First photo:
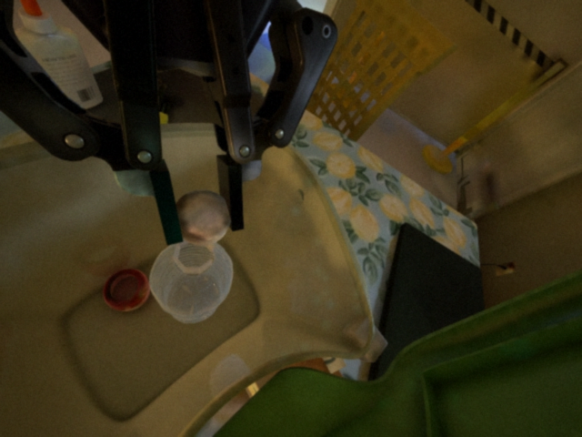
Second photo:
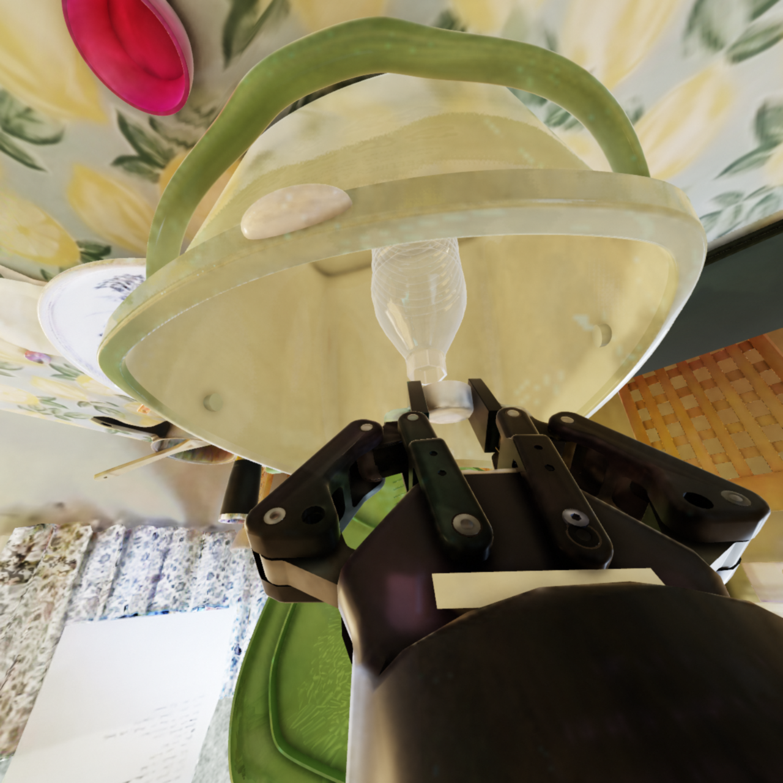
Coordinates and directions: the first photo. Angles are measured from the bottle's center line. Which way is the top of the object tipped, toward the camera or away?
toward
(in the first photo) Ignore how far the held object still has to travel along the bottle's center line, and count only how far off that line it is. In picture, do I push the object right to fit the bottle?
No
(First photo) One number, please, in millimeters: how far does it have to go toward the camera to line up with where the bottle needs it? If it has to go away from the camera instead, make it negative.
+12.0 mm
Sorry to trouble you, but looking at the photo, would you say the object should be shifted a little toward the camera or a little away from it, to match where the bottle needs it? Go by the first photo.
toward
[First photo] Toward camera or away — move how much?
12.0 mm toward the camera.
